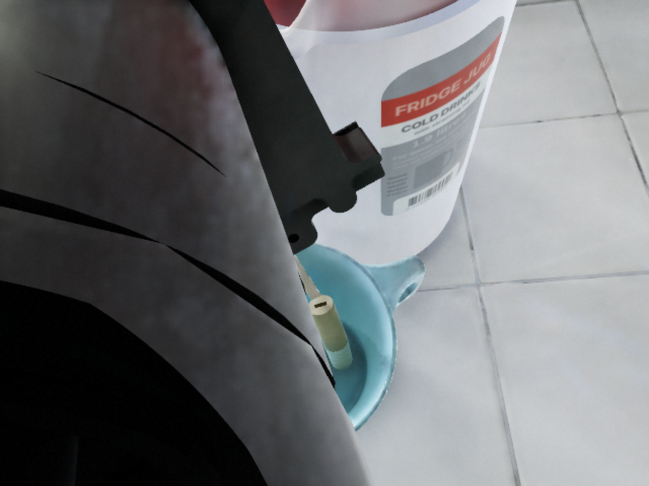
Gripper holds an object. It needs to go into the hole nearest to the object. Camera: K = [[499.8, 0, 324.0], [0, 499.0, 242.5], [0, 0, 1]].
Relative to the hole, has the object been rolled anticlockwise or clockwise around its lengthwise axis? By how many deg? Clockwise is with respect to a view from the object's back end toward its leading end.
Can't tell exactly from this view: probably between 17° clockwise and 13° anticlockwise. A closer look or another angle would help.
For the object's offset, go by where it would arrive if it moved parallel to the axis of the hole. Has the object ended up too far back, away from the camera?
Yes
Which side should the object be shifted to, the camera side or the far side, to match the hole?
The camera side, 1.9 mm.
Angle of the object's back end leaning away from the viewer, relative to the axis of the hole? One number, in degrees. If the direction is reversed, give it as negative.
11
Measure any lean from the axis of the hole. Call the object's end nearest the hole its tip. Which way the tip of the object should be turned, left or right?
It should be turned to the left.
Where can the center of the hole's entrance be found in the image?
[320, 304]
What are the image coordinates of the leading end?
[316, 297]
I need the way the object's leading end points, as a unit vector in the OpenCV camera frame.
[0.46, 0.76, 0.46]
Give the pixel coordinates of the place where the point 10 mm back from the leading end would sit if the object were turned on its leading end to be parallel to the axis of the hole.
[309, 281]
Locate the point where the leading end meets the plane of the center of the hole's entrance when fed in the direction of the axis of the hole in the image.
[318, 302]
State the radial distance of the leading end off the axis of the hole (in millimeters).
2.0
